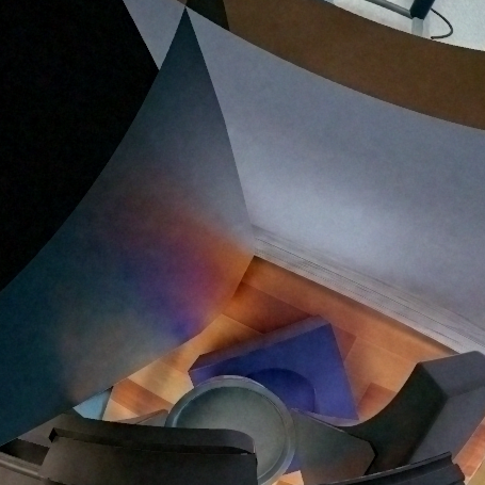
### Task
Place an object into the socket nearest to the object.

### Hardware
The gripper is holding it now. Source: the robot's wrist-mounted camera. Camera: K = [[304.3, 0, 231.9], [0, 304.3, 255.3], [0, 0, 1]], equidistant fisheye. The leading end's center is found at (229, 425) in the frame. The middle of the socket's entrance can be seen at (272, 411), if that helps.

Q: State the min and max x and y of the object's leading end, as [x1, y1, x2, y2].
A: [177, 375, 282, 471]
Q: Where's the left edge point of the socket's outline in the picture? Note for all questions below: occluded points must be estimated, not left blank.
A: (225, 409)
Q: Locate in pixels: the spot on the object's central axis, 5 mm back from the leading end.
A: (229, 427)
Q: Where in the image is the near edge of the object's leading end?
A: (231, 375)
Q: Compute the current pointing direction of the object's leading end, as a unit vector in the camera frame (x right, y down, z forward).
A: [-0.01, 0.27, 0.96]
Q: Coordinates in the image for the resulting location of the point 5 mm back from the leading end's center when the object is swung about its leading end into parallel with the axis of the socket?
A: (228, 429)
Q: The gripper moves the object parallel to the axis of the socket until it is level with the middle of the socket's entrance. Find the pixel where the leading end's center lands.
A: (233, 407)
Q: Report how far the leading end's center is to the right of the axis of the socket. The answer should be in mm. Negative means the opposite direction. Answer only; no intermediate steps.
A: -26
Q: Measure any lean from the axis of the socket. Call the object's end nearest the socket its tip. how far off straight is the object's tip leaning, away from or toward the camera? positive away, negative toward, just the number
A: +13°
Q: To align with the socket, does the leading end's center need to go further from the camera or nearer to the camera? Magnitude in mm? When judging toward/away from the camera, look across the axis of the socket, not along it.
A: Further, 2 mm
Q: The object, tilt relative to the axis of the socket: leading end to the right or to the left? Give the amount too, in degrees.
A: Left, 5 degrees
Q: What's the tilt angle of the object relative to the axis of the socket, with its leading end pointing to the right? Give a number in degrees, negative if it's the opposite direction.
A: -5
